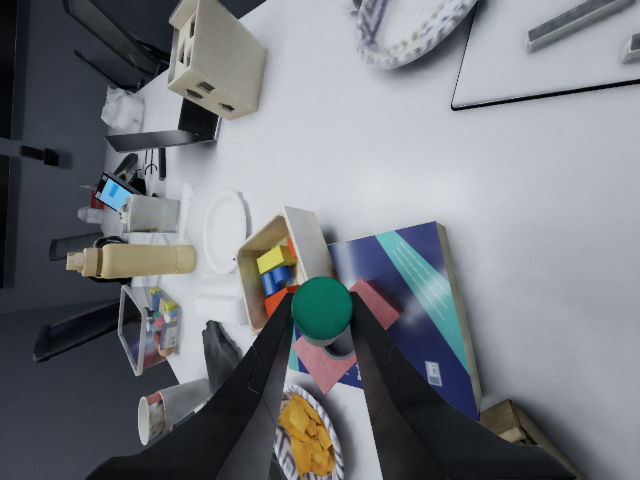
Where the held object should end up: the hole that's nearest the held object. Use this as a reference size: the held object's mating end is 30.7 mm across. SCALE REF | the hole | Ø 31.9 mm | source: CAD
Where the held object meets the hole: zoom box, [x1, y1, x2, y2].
[260, 270, 390, 400]
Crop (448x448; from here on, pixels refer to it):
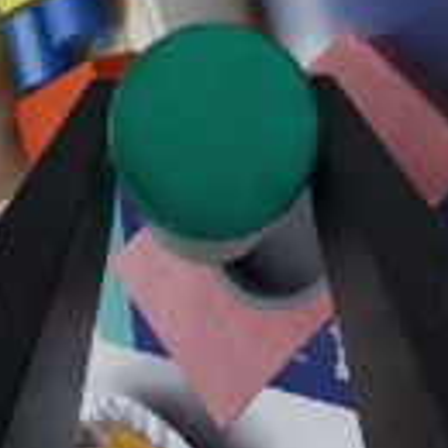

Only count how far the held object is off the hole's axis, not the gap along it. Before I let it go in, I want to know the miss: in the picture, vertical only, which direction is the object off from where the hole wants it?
Up

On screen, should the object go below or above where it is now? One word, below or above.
below

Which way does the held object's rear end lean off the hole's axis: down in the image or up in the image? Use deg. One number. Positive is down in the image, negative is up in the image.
-8

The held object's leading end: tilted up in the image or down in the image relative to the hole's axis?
down

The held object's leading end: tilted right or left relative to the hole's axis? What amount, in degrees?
left, 12 deg

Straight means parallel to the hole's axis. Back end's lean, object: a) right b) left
a
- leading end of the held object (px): (208,185)
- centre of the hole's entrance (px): (272,228)
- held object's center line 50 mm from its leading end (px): (208,127)
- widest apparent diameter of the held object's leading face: 153 px
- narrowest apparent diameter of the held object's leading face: 142 px
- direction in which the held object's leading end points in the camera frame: [0.00, 0.53, 0.85]

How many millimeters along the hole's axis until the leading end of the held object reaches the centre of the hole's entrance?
Can't tell exactly from nearly end-on: probably 24 to 45 mm. A look from the side would settle it.
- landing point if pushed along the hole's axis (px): (237,189)
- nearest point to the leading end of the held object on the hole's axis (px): (250,232)
